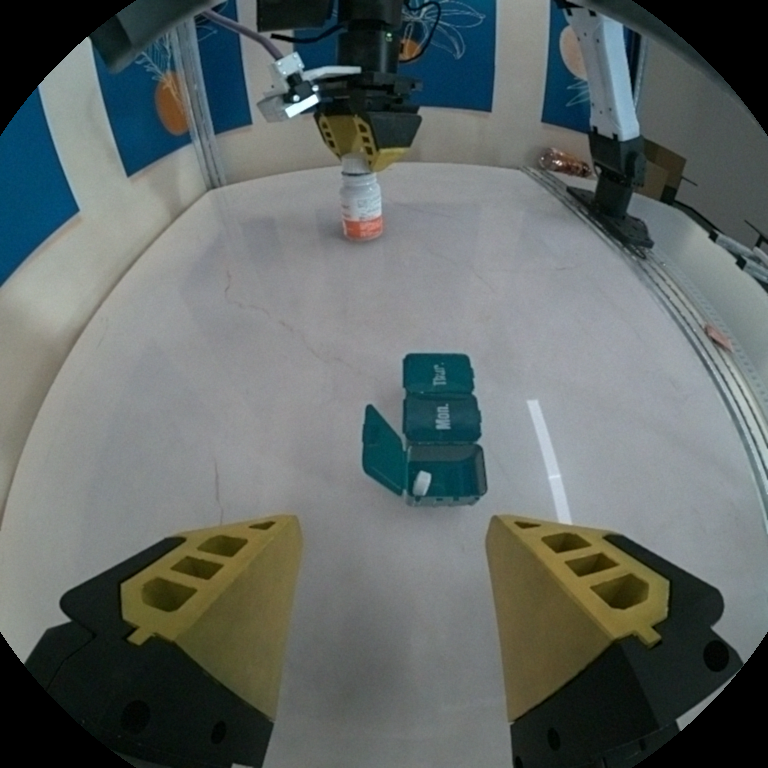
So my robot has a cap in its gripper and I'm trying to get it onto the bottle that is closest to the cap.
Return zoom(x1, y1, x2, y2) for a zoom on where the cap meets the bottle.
zoom(310, 110, 410, 210)
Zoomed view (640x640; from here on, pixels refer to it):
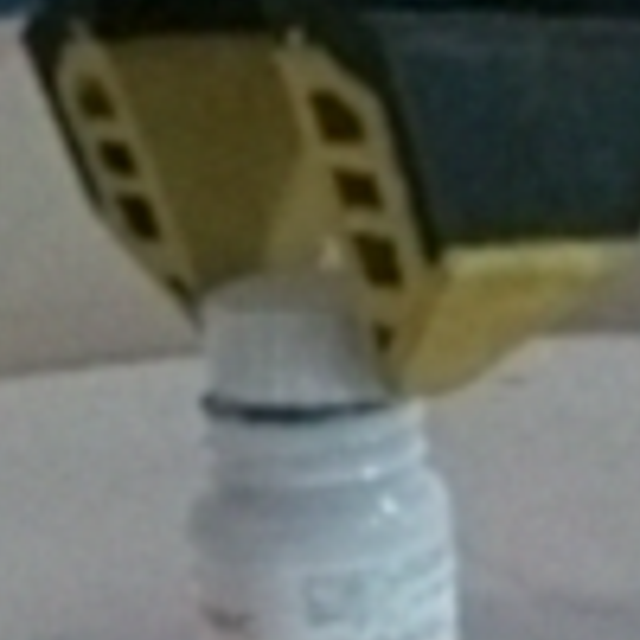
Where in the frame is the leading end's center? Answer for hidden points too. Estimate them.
(339, 374)
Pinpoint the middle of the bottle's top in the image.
(307, 390)
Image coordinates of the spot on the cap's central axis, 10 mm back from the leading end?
(336, 317)
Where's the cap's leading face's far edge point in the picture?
(336, 347)
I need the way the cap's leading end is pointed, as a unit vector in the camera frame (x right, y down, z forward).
[0.01, 0.60, 0.80]
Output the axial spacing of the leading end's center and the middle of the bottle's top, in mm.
3.3
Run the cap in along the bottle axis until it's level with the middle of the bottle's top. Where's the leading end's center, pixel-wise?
(340, 393)
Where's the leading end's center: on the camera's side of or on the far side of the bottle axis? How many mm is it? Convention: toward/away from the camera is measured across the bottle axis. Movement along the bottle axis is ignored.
Hard to tell from this view: somewhere between 11.0 mm to the camera's side and 8.0 mm to the far side. A closer look or another angle would help.
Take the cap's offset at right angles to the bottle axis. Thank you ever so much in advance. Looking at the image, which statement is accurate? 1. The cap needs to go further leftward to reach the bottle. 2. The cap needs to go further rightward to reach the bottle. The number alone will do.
1
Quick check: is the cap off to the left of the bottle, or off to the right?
It's off to the right.
